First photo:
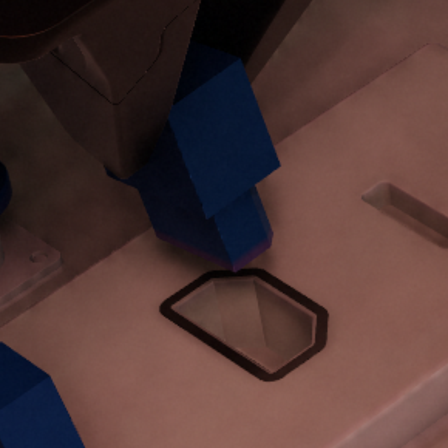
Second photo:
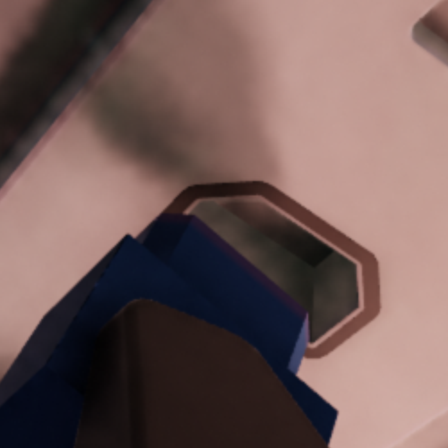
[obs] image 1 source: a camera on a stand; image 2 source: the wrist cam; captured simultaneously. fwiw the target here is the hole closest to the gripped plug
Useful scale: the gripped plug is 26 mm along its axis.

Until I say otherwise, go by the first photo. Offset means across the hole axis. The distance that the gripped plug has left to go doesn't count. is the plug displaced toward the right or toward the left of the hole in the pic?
toward the left
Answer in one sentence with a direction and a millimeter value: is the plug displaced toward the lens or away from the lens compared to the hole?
It is displaced 5.6 mm away from the lens.
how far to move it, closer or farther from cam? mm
closer, 5.6 mm
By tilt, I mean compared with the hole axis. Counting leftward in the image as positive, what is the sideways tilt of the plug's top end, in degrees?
9°
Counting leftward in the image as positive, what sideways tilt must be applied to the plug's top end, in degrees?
-9°
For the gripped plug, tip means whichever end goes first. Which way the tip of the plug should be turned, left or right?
It should be turned to the left.
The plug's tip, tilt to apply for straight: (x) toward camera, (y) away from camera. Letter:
y
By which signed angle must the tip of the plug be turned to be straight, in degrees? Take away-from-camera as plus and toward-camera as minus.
+8°
